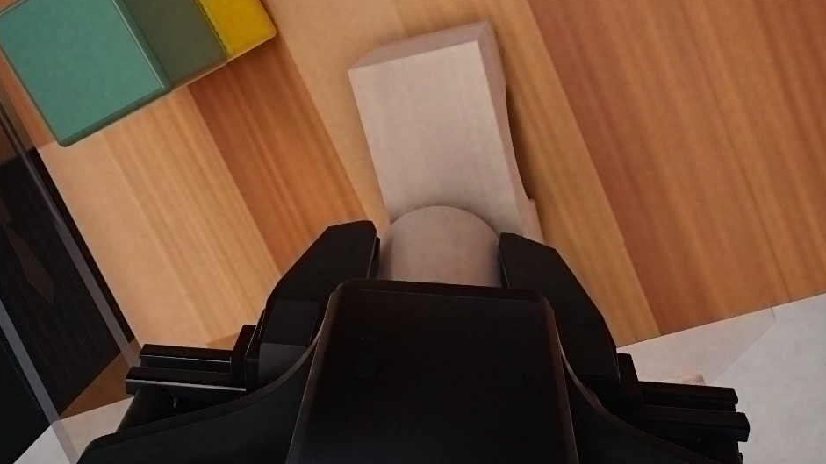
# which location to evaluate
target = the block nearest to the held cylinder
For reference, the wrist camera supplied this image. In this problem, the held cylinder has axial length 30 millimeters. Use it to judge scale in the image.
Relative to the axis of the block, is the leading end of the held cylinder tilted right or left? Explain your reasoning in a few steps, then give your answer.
Leading end at [440, 262]
10 mm back along its center line: [438, 287]
If it were straight, that would be at [432, 282]
The difference has a component of 7.4 px right
At about 4.83 px/mm, that's 7.4 / 4.83 = 1.5 mm
Its back end leans asin(1.5 / 10) = 9° that way, so its leading end points left
=> Left
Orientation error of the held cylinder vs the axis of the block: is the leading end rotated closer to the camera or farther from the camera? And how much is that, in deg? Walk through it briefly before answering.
Leading end at [440, 262]
10 mm back along its center line: [438, 287]
If it were straight, that would be at [432, 282]
The difference has a component of 2.4 px farther from the camera
At about 4.29 px/mm, that's 2.4 / 4.29 = 0.6 mm
Its back end leans asin(0.6 / 10) = 3° that way, so its leading end points closer to the camera
=> Closer, 3°
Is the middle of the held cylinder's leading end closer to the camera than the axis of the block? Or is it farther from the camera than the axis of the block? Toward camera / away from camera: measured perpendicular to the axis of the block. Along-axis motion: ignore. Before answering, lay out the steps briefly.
Leading end at [440, 262], block at [445, 190]
Gap along the axis ≈ 3.7 mm
Pushed straight on, it lands at [442, 255]
Its miss has a component of 61.8 px farther from the camera
Scale that way ≈ 4.17 px/mm
Offset = 61.8 / 4.17 = 14.8 mm
=> Farther
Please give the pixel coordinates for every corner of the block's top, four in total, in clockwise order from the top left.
[345, 69], [478, 39], [542, 306], [417, 324]
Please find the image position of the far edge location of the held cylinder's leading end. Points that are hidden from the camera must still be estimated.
[419, 312]
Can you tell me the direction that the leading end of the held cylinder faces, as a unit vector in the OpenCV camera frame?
[0.07, -0.40, 0.92]
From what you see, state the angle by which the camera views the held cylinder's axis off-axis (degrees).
31°
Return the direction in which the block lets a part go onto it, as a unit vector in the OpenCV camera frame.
[0.19, -0.29, 0.94]
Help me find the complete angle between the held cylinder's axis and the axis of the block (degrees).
9°
